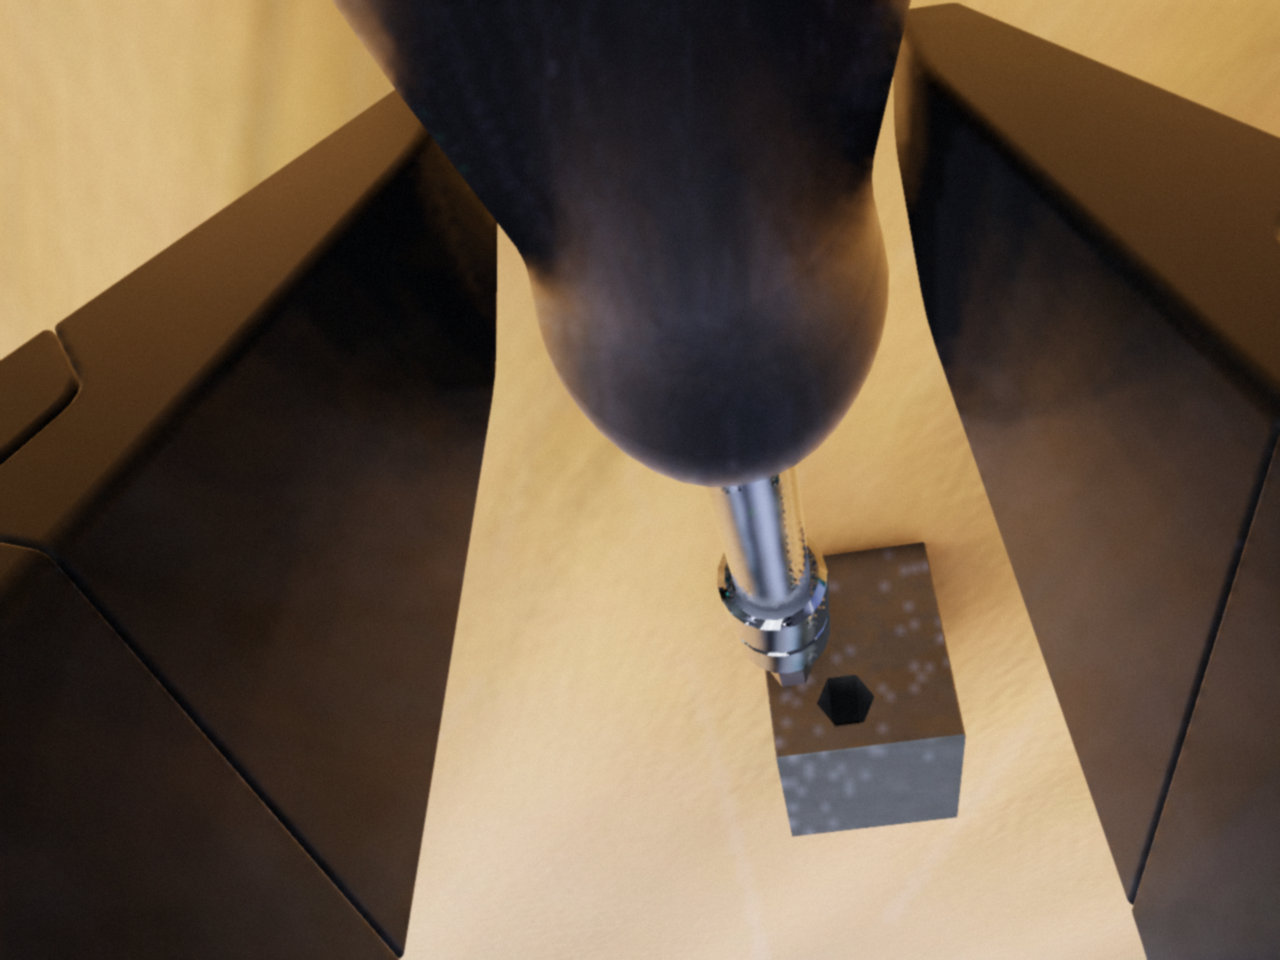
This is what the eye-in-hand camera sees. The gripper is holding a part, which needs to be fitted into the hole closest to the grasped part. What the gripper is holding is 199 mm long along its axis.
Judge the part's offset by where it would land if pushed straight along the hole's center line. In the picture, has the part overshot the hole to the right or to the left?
It has overshot to the left.
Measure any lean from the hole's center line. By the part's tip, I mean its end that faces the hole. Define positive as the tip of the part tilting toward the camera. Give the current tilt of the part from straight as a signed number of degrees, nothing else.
-11.5
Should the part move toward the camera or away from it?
away
